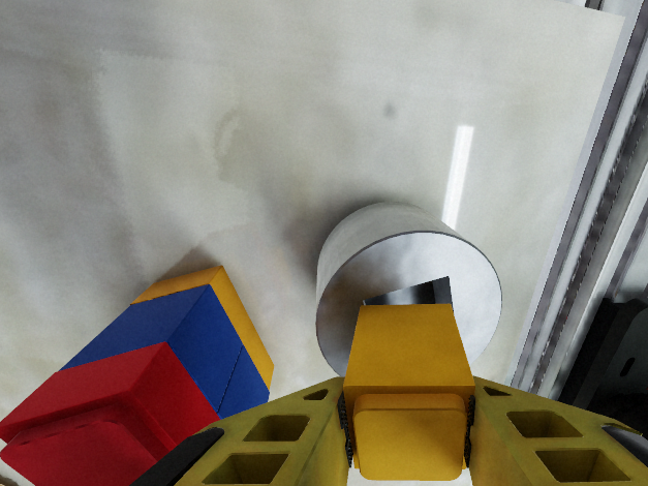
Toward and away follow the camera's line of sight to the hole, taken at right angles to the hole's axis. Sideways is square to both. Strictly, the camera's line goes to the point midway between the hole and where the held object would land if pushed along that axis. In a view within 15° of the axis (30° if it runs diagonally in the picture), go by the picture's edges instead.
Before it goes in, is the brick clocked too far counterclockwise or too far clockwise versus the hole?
clockwise
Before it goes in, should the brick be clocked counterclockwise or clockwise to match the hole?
counterclockwise
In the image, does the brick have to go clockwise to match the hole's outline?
No.
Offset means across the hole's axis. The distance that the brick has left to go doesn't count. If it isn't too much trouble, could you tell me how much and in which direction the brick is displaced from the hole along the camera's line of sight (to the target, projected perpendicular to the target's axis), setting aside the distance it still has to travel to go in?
2 mm away from the camera
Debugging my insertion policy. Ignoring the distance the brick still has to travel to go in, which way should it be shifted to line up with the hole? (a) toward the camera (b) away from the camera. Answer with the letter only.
a
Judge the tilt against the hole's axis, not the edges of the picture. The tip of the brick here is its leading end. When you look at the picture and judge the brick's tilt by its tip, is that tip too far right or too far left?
The tip is too far right.
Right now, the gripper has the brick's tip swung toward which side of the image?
Right
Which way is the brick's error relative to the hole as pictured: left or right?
Left
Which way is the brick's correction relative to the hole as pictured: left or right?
Right
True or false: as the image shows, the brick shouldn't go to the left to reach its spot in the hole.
True
